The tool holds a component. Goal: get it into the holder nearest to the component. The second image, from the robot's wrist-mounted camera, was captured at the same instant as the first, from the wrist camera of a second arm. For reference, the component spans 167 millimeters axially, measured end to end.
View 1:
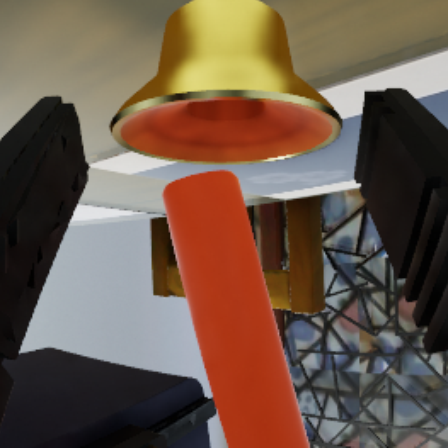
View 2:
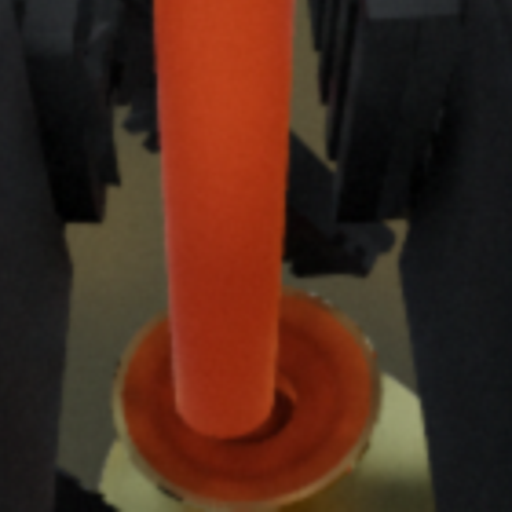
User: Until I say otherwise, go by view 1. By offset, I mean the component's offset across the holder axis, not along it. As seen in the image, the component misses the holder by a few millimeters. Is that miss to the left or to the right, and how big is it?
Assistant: To the left, 4.2 mm

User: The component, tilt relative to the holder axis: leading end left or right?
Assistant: left

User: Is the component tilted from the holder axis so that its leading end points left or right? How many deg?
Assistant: left, 13°

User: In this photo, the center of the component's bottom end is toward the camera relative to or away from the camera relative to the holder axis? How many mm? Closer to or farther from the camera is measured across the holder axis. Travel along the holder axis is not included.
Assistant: away, 0.3 mm

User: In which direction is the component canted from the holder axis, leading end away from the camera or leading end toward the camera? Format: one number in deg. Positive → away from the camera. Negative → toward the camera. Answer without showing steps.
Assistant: 1

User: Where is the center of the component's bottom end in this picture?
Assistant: (198, 181)

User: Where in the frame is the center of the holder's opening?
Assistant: (226, 139)

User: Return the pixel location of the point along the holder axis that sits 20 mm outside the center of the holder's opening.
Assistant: (229, 272)

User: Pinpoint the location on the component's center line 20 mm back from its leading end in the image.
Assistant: (231, 313)

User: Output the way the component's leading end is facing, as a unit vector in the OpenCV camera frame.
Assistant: [-0.25, -0.92, 0.31]

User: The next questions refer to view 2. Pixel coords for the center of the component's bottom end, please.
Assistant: (224, 403)

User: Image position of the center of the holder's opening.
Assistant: (245, 391)

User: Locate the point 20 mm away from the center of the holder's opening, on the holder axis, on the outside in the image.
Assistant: (229, 338)

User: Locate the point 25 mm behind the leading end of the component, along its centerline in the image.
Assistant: (224, 292)

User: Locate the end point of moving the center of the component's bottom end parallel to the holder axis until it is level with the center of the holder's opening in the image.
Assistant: (229, 417)

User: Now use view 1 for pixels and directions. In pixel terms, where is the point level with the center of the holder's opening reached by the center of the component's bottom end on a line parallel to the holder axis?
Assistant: (198, 139)

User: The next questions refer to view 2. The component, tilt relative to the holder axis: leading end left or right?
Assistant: left

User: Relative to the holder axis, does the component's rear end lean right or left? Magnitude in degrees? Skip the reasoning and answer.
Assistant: right, 9°
